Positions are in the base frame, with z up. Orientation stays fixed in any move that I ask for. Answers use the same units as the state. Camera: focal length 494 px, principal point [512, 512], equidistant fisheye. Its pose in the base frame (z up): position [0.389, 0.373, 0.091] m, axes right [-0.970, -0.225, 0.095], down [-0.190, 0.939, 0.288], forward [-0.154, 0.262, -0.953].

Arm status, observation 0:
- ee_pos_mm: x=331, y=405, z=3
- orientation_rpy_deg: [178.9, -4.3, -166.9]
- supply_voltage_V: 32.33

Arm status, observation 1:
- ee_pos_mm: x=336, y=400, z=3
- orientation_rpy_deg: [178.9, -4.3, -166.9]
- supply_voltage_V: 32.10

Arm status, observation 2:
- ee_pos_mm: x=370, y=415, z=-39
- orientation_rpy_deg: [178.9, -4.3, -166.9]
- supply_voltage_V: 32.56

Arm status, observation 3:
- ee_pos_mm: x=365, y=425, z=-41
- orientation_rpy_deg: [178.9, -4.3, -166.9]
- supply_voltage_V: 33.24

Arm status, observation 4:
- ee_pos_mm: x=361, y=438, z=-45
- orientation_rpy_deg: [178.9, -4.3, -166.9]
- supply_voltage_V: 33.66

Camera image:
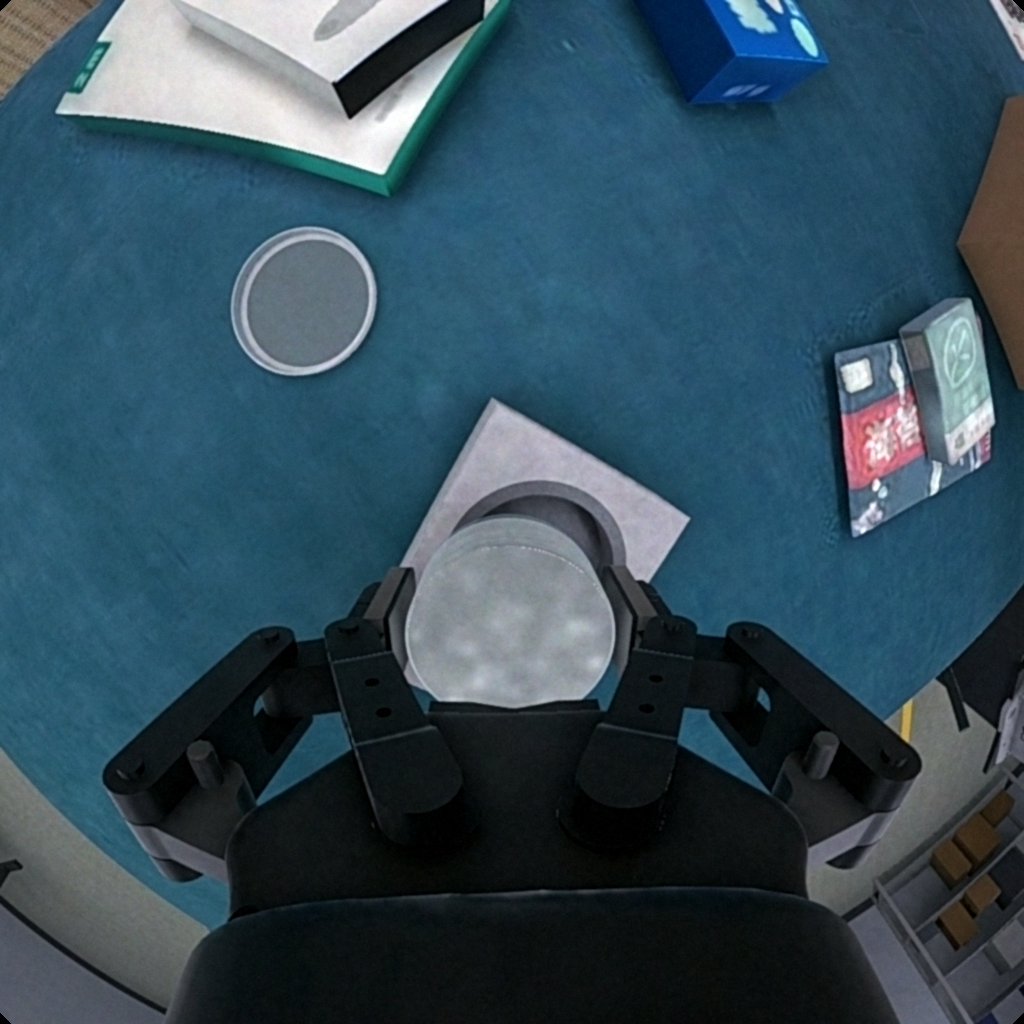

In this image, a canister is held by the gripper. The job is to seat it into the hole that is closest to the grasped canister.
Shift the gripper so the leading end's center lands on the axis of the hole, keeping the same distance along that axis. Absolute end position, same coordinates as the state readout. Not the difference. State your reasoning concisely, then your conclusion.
Now at x=361, y=438, z=-45
Move by x=-11, y=-3, z=0
x: 361 - 11 = 350
y: 438 - 3 = 435
z: -45 + 0 = -45
So: x=350, y=435, z=-45

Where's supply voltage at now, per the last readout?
33.66 V

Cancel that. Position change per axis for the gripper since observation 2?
x=-9, y=23, z=-6

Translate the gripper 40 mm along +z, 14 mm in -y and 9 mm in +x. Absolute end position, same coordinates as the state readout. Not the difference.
x=370, y=424, z=-5
